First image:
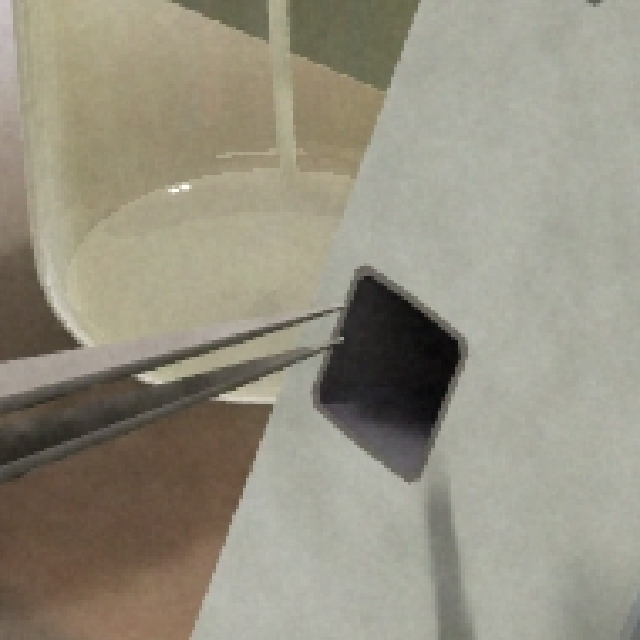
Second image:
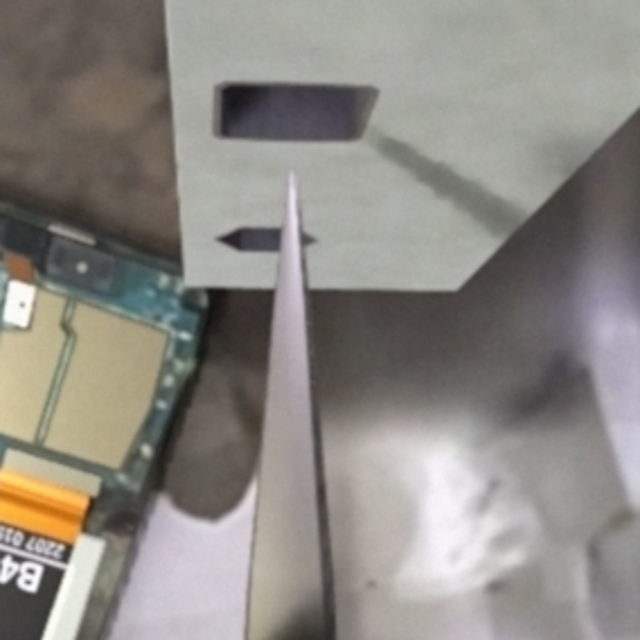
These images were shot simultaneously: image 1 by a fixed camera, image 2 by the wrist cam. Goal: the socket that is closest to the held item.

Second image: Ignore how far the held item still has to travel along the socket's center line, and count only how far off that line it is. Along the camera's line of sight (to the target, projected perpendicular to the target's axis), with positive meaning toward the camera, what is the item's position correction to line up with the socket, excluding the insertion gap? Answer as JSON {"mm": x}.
{"mm": -4.7}
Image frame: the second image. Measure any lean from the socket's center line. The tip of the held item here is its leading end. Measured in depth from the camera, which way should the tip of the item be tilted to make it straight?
Away from the camera
